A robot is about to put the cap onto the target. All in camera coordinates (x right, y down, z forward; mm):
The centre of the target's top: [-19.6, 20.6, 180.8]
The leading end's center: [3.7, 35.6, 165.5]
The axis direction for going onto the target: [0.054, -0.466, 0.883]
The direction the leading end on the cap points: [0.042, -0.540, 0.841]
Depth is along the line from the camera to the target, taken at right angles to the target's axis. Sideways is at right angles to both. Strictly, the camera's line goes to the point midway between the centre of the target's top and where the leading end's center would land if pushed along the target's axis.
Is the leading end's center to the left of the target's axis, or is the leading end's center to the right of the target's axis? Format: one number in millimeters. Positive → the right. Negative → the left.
+25.1

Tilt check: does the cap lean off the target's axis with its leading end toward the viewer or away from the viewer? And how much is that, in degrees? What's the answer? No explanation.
4.8° toward

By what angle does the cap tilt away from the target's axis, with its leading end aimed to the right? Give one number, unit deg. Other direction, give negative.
-1.4
